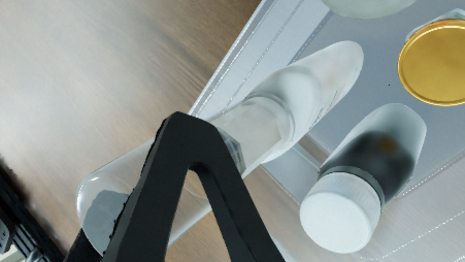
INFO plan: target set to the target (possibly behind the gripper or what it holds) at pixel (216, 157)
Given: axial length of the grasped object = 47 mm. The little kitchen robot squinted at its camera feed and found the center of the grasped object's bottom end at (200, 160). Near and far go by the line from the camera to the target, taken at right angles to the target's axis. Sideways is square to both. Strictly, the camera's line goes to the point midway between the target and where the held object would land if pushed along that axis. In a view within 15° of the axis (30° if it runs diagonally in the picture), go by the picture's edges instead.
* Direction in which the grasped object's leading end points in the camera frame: [0.58, -0.29, 0.76]
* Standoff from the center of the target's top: 0.012 m
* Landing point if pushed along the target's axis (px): (217, 148)
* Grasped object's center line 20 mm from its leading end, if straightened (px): (167, 182)

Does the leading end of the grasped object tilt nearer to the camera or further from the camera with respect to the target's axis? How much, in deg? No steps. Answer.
0 degrees

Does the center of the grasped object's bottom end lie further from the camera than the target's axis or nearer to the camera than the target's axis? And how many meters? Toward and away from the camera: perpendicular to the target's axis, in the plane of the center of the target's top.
0.003 m nearer

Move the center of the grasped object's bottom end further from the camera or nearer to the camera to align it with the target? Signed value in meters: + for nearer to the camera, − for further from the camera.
-0.003

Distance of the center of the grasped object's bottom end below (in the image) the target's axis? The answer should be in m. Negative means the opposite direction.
-0.002

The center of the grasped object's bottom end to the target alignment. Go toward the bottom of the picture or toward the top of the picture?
Down

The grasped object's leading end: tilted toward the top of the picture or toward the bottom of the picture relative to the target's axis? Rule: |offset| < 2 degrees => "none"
none
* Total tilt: 1 degree
